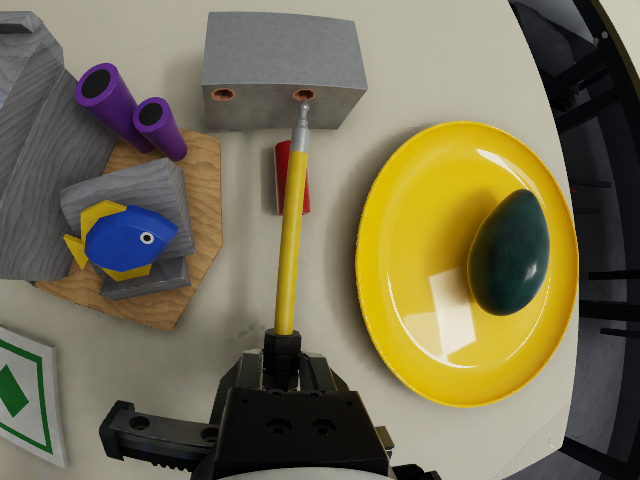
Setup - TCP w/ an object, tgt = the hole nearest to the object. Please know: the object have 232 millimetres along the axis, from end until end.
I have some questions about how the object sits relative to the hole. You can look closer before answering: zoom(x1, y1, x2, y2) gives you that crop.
zoom(270, 60, 370, 160)
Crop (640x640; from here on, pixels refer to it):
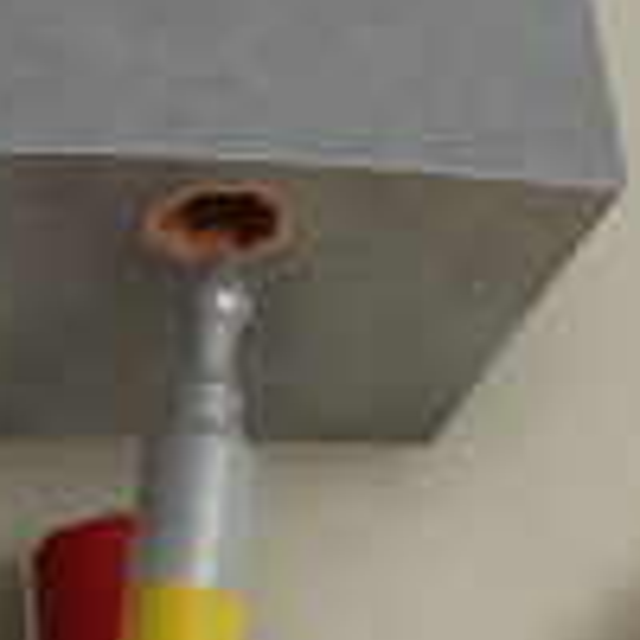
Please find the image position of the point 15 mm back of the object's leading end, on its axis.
[201, 422]
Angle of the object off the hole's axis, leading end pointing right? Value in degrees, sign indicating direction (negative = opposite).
10.3
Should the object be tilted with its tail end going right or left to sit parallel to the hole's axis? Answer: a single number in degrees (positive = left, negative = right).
-10.3
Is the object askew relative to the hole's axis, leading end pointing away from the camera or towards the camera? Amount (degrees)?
towards, 3.4°
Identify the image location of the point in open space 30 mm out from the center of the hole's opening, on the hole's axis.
[248, 549]
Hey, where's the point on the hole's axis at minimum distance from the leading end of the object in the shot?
[221, 259]
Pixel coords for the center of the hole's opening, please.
[218, 224]
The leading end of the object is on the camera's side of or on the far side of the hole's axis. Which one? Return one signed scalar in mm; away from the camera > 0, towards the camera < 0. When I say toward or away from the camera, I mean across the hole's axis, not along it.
-0.3
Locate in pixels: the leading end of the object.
[219, 257]
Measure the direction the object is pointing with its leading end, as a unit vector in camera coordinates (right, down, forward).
[0.09, -1.00, 0.03]
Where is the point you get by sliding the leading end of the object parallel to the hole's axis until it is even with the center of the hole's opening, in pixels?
[216, 222]
